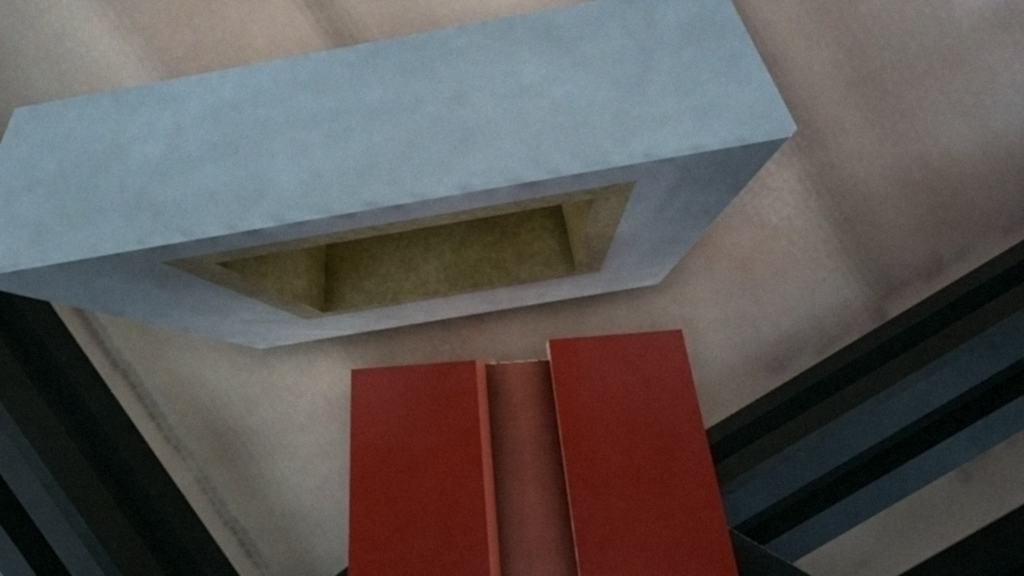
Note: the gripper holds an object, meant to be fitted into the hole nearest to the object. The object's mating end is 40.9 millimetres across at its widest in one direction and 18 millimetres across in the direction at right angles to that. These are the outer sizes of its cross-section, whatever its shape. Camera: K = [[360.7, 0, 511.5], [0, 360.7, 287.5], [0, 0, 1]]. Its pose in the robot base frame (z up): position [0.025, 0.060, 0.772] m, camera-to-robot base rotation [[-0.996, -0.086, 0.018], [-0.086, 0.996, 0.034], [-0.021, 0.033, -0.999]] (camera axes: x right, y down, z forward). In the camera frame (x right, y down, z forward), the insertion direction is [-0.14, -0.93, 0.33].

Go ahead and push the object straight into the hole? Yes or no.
No. Tilt the object's back end 9 deg toward the camera, pivoting on its leading end. Shift the object 11.3 mm left. Then push it straight in.
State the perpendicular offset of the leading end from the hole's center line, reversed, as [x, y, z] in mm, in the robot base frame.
[10.9, 1.6, 3.0]
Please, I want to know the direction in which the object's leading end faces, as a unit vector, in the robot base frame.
[0.19, -0.96, -0.22]
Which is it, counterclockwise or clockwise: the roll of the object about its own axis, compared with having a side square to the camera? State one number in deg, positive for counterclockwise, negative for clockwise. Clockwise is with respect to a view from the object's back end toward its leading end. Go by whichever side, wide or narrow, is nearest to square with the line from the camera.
+4
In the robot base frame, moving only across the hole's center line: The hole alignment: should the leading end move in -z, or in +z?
+z
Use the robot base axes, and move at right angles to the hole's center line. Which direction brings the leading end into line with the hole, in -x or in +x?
+x
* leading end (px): [516, 345]
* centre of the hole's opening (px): [429, 268]
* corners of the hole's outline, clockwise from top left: [214, 263], [593, 198], [576, 271], [323, 313]
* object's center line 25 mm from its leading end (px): [536, 538]
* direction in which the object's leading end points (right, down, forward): [-0.10, -0.98, 0.19]
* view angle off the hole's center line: 66 deg
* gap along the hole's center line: 12.8 mm
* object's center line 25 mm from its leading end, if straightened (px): [547, 549]
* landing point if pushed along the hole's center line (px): [504, 264]
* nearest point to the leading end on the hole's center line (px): [436, 354]
